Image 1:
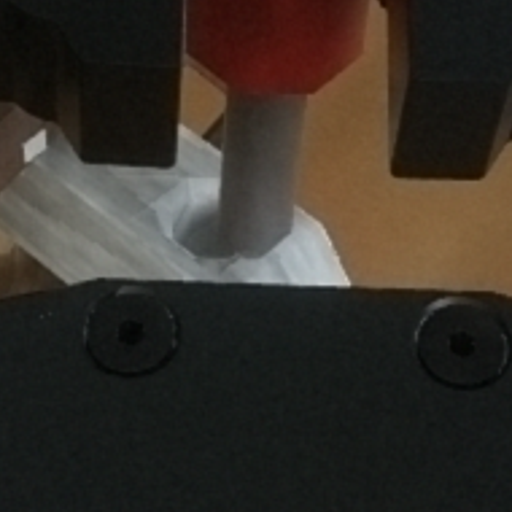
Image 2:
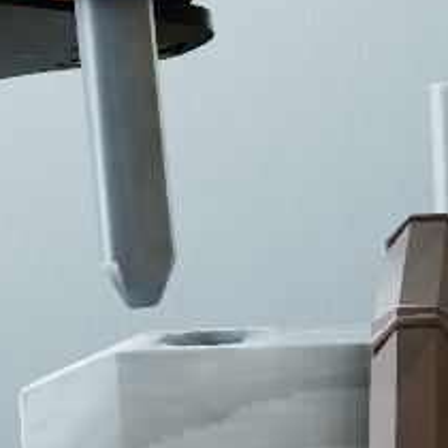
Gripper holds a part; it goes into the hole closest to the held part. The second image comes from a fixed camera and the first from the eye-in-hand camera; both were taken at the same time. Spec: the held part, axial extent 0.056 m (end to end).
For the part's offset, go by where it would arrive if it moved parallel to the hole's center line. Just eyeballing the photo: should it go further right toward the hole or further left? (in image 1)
It should go further left.
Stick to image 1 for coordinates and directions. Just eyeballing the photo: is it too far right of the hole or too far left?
It's too far right.
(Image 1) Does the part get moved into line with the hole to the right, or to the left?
left
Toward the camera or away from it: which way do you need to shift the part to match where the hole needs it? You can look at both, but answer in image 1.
Away
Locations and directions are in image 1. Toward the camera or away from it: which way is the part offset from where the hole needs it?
Toward
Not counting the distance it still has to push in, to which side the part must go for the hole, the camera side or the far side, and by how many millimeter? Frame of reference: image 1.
To the far side, 5.4 mm.
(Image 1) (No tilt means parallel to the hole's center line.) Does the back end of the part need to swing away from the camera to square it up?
Yes
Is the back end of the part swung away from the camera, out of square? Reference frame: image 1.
No
